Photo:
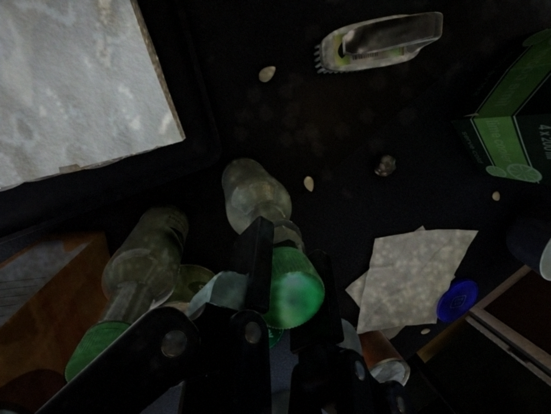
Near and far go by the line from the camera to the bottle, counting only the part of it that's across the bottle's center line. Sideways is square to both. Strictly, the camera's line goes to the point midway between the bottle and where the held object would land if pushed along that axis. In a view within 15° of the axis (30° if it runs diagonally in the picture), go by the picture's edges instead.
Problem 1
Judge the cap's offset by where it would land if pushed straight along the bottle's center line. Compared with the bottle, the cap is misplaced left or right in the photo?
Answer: Left
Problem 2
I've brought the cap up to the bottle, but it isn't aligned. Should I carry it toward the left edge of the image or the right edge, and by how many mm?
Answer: The right edge, 5 mm
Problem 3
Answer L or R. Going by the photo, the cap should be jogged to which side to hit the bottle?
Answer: R
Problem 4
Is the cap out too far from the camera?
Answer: No
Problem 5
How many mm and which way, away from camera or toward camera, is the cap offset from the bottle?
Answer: 3 mm toward the camera.
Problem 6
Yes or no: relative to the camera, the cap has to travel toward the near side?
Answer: No
